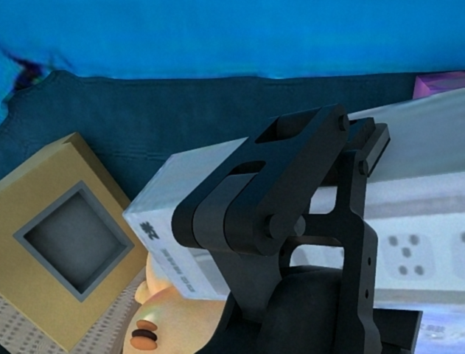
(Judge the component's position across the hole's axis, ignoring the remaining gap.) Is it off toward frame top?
Yes

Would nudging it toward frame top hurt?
Yes

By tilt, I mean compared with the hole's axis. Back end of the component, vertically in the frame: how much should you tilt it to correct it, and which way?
10.0°, down

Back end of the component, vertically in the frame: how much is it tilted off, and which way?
10.0°, up

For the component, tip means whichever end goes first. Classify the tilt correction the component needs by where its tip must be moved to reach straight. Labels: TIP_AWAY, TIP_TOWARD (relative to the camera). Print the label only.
TIP_AWAY

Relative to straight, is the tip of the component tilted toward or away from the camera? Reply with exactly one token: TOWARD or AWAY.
TOWARD

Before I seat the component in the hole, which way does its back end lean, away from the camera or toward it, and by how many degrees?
Away from the camera, by 10.5 degrees.
